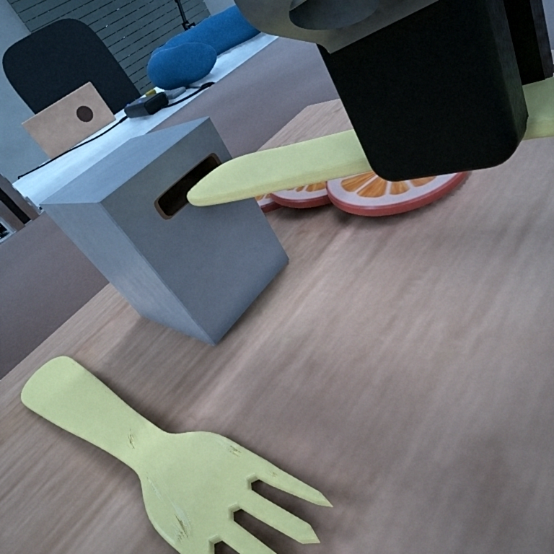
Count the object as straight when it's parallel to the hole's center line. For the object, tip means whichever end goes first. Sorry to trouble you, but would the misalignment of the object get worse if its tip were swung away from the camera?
Yes
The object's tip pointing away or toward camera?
away
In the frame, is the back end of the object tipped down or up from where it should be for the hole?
up
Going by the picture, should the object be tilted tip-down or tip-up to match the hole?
tip-up
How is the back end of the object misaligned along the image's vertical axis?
Tilted up
